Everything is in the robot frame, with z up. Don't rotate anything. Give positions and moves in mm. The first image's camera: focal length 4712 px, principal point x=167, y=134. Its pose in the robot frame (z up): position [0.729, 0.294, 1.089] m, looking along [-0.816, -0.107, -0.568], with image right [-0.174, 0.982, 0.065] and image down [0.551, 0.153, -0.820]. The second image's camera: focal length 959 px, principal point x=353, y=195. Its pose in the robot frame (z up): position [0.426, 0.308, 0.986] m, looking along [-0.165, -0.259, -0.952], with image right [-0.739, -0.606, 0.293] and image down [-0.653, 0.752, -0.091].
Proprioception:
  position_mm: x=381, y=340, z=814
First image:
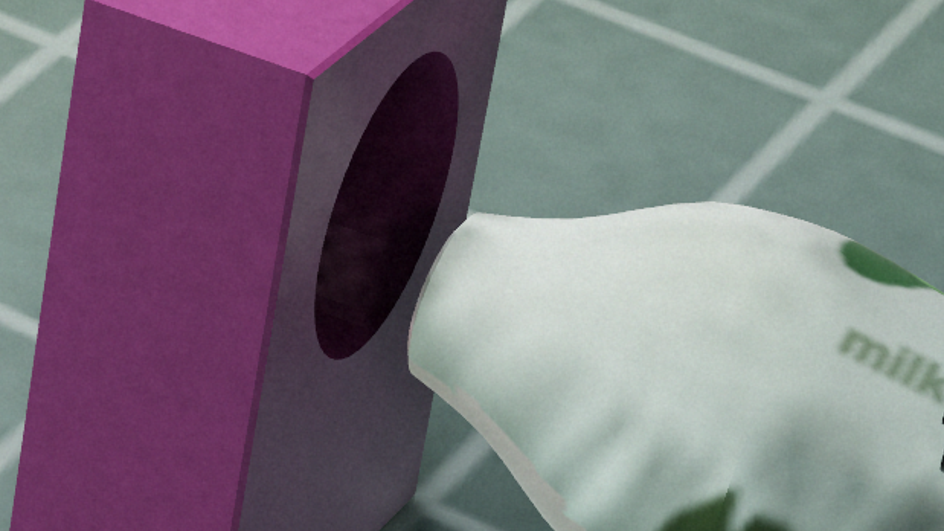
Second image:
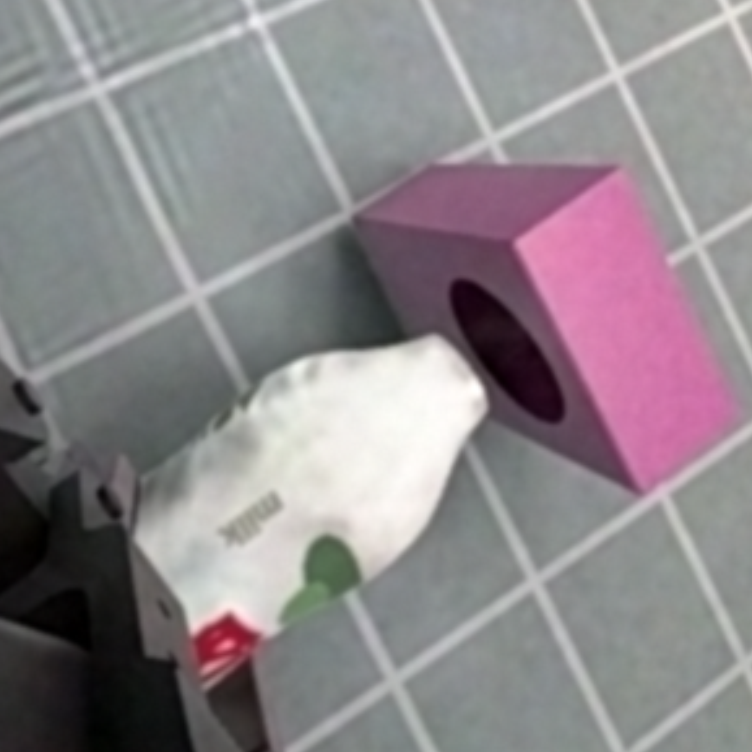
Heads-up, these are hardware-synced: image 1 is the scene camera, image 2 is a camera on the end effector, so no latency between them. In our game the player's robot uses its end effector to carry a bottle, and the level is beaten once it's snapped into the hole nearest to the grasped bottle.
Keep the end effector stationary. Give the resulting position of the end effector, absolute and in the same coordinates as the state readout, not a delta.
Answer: x=381, y=340, z=814
